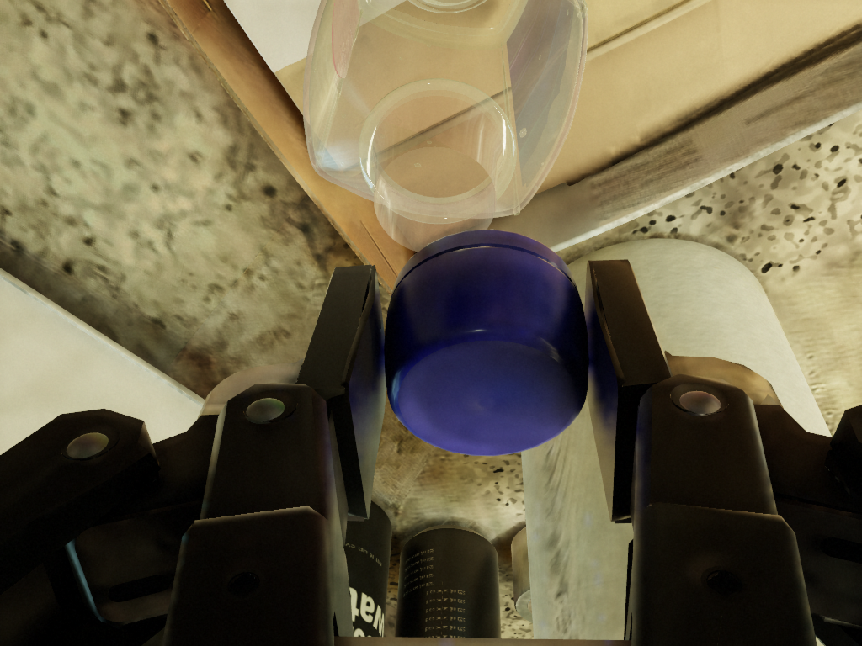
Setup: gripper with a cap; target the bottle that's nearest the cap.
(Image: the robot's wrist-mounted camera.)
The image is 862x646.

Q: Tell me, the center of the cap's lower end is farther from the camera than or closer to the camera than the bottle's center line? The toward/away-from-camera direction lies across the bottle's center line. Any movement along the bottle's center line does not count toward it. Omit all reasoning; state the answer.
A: farther

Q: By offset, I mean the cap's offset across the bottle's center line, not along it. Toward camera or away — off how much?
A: 3 mm away from the camera.

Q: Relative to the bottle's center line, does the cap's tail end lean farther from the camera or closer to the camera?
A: farther

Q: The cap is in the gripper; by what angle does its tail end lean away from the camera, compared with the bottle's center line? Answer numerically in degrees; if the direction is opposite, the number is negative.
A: 6

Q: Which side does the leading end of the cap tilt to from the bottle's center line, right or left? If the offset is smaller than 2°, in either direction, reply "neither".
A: neither

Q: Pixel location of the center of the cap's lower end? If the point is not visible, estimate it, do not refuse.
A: [484, 298]

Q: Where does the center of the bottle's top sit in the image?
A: [434, 203]

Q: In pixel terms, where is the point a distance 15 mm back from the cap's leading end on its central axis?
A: [485, 367]

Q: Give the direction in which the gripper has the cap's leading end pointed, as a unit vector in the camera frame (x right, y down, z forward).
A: [0.03, -0.70, 0.71]

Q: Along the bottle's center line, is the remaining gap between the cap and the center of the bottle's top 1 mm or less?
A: no

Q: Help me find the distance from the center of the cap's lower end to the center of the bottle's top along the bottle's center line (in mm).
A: 26

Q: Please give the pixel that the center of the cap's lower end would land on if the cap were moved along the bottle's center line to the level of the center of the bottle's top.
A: [481, 215]

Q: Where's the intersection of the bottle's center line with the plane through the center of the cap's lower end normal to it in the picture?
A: [430, 285]

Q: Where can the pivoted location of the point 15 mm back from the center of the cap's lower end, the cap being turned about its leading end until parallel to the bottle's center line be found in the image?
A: [486, 360]
